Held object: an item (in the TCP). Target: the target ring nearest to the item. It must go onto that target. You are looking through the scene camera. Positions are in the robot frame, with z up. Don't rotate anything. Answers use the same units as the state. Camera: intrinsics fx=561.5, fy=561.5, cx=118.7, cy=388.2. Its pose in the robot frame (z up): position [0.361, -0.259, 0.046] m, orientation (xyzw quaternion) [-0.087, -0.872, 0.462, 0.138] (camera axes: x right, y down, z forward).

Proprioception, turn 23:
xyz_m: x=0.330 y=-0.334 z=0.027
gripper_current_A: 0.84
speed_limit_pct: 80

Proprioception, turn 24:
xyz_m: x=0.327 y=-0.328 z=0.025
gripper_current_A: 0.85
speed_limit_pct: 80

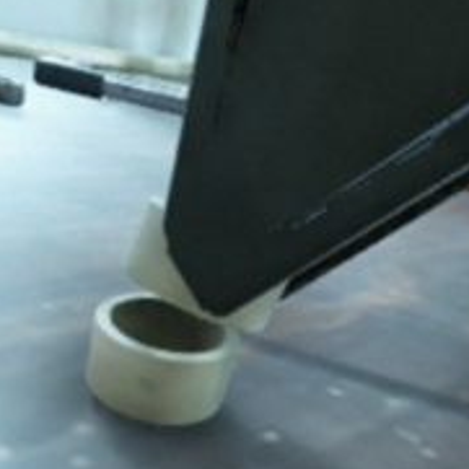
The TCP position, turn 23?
x=0.330 y=-0.334 z=0.027
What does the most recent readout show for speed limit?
80%
